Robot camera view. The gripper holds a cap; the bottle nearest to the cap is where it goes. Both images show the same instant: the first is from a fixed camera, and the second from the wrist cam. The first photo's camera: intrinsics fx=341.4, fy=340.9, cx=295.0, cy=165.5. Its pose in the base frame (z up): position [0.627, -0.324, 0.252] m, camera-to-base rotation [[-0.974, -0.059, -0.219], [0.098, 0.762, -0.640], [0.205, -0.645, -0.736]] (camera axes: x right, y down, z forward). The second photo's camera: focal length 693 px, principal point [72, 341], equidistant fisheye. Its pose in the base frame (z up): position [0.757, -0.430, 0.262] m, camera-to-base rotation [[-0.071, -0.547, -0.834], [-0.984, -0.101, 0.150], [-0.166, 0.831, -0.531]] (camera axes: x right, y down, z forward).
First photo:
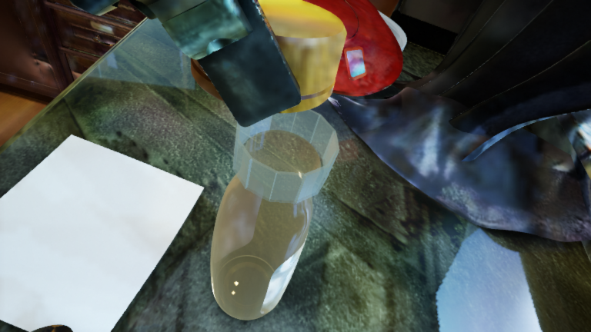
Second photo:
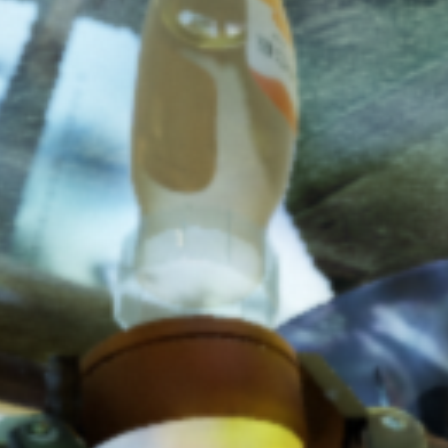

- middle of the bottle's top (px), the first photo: [288, 134]
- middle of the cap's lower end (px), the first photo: [263, 76]
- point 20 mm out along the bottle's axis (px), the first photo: [298, 100]
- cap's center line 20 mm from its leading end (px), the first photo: [270, 21]
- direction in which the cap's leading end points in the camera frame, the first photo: [-0.17, 0.77, 0.62]
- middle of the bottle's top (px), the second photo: [195, 313]
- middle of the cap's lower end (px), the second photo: [185, 377]
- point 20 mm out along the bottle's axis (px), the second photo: [190, 373]
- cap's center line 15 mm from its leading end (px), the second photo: [191, 432]
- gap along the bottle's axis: 30.5 mm
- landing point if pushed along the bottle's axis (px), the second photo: [194, 278]
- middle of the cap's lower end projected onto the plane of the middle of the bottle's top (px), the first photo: [254, 134]
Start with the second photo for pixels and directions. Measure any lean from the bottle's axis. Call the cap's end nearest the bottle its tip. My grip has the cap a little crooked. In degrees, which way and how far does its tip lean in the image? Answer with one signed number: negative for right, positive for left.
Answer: 10°
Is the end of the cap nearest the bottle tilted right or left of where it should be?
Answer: left
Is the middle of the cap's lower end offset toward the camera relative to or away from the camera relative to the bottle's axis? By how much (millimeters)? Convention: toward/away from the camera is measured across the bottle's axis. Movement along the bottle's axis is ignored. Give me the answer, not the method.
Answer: toward, 15.6 mm
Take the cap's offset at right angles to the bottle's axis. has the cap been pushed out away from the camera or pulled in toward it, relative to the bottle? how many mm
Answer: pulled in toward the camera, 15.6 mm
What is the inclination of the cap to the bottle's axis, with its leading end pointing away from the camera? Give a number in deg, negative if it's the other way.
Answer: +1
